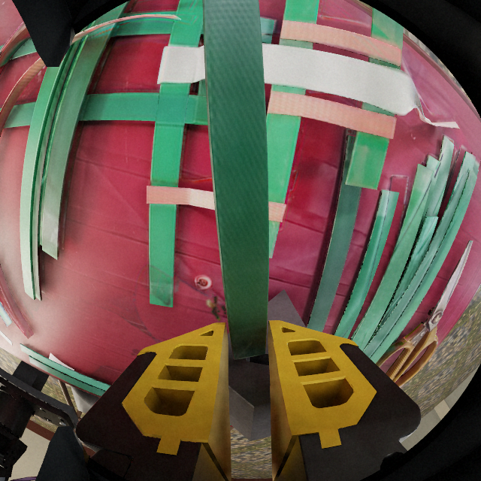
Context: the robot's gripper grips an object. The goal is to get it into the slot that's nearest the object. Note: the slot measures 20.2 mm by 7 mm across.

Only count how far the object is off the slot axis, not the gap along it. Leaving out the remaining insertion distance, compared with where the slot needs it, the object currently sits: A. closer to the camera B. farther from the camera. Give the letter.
A

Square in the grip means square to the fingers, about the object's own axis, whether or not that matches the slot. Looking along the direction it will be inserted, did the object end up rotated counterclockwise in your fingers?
Yes

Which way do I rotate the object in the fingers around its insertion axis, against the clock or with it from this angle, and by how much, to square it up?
With the clock, 7°

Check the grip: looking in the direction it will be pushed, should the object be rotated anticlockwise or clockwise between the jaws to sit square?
It should be rotated clockwise between the jaws.

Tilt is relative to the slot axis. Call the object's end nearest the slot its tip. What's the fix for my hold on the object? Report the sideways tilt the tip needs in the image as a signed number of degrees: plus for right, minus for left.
-4°

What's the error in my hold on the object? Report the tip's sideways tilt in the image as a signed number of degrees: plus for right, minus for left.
4°

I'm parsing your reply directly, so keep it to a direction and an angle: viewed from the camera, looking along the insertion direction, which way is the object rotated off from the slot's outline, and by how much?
counterclockwise 22°

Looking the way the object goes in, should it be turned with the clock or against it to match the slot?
With it

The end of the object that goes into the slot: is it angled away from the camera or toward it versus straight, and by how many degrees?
Away from the camera, 5°

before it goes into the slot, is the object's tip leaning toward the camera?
no

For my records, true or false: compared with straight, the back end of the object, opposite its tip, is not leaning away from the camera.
True

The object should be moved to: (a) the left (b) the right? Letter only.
b

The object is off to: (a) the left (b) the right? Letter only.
a
